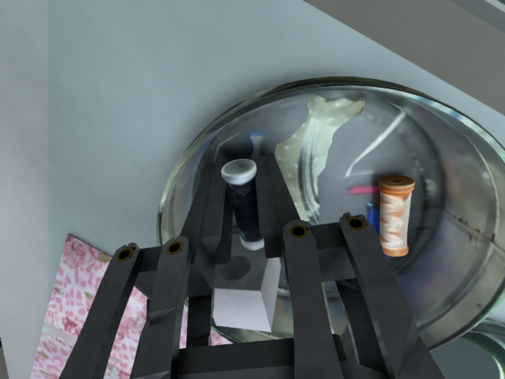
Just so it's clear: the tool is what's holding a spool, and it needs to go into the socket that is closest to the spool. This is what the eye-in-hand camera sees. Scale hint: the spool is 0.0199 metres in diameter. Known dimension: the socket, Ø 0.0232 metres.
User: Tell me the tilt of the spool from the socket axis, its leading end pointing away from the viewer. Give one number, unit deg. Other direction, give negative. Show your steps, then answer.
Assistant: Leading end at [255, 238]
50 mm back along its center line: [241, 179]
If it were straight, that would be at [238, 172]
The difference has a component of 5.7 px toward the viewer
At about 0.53 px/mm, that's 5.7 / 0.53 = 10.8 mm
Its tail end leans asin(10.8 / 50) = 12° that way, so its leading end points away from the viewer
Answer: 12
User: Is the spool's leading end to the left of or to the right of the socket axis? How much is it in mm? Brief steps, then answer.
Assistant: Leading end at [255, 238], socket at [234, 267]
Gap along the axis ≈ 16.0 mm
Pushed straight in, it lands at [259, 256]
Its miss has a component of 26.3 px to the right
Scale that way ≈ 1.4 px/mm
Offset = 26.3 / 1.4 = 18.8 mm
Answer: 18.8 mm right
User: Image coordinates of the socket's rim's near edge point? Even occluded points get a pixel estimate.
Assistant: [237, 279]
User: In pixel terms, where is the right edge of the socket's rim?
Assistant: [250, 262]
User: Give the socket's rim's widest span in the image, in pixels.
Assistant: 33
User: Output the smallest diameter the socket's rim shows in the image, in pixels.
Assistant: 23
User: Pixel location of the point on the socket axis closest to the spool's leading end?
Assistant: [229, 249]
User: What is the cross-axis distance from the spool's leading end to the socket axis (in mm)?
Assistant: 19.0
